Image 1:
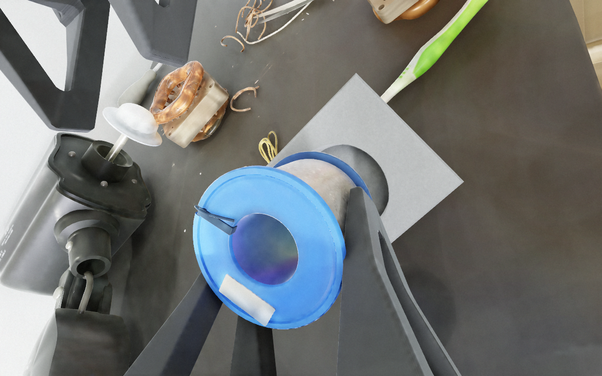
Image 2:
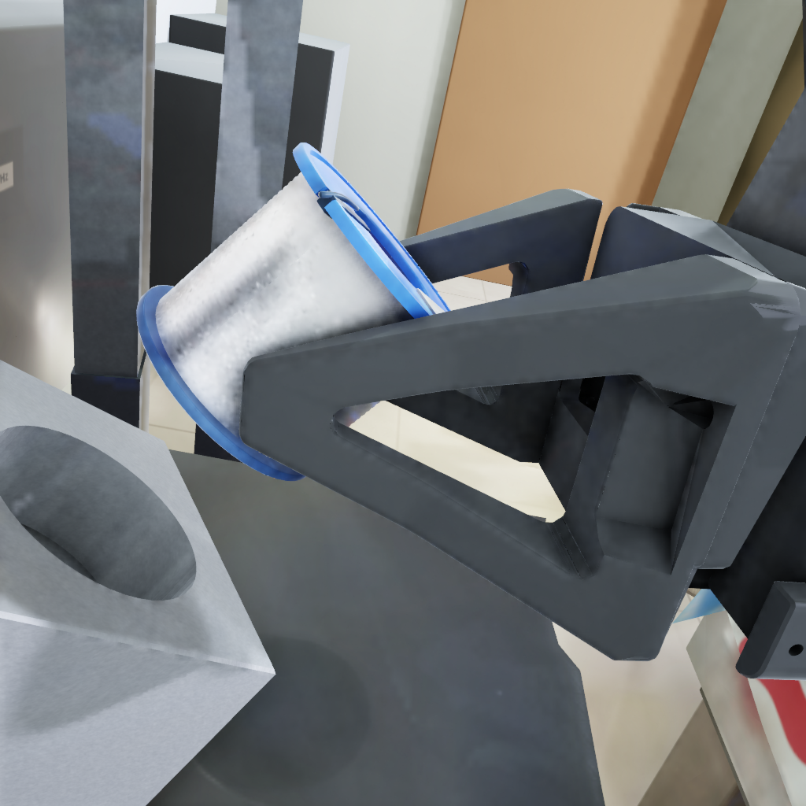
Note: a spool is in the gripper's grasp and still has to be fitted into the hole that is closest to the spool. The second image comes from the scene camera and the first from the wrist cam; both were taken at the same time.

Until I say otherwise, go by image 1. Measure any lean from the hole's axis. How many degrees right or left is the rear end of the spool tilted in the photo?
9° left.
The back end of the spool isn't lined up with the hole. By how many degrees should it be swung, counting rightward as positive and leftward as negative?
+9°
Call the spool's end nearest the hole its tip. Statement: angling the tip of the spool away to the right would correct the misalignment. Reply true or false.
false
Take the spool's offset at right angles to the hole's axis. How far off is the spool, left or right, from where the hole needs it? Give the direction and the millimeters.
2.8 mm left
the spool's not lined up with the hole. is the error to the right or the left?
to the left
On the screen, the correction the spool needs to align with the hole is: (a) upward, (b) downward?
(a) upward
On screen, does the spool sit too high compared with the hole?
No
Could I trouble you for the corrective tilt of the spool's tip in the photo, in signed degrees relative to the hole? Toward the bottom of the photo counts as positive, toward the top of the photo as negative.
+7°
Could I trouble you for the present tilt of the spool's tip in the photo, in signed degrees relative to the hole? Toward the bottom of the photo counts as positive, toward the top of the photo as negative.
-7°
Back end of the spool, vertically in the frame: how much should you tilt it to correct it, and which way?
7°, up
